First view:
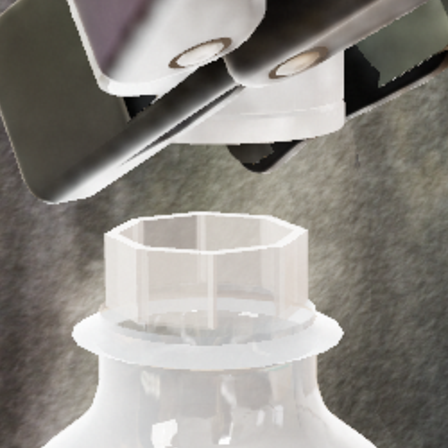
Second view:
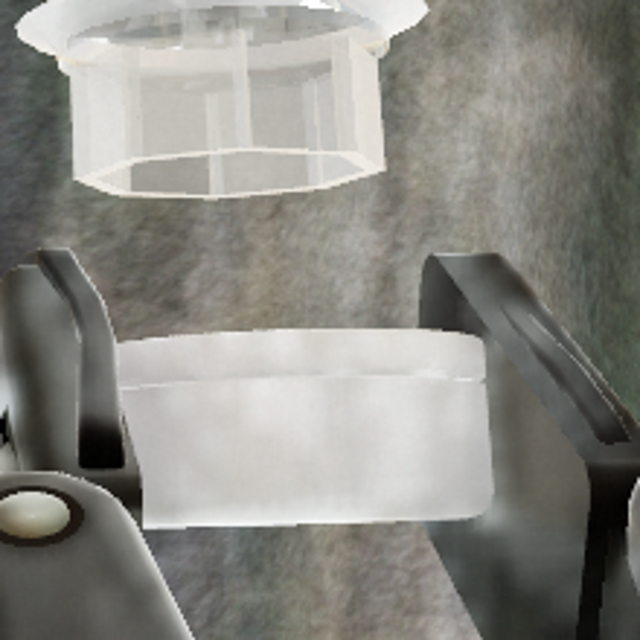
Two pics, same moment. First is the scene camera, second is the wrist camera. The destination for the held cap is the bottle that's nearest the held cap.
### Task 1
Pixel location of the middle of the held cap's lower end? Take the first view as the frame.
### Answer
[216, 124]
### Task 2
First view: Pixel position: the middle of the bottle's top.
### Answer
[205, 231]
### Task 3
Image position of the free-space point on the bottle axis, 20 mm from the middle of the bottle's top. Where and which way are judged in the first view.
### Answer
[204, 60]
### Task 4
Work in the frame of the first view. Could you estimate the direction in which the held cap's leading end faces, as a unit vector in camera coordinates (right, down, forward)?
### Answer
[0.01, 0.99, 0.11]
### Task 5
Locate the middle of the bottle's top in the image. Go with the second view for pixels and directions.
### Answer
[231, 175]
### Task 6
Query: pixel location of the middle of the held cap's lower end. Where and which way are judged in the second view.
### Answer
[281, 347]
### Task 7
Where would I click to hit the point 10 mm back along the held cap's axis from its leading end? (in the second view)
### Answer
[288, 490]
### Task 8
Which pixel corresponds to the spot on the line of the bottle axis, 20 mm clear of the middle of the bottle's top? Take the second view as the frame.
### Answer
[247, 447]
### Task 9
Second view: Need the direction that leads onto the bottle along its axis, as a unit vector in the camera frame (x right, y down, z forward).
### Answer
[-0.04, -0.96, 0.27]
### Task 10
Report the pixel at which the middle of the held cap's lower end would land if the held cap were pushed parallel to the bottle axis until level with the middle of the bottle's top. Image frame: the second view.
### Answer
[269, 165]
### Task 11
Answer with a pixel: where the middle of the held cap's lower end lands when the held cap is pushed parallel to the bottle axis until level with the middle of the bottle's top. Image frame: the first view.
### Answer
[217, 240]
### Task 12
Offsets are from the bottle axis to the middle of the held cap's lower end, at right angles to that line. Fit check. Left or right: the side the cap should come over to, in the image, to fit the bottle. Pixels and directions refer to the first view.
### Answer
Left
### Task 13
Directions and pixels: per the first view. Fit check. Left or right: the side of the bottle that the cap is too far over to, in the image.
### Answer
Right
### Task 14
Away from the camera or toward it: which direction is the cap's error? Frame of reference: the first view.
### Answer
Toward the camera.
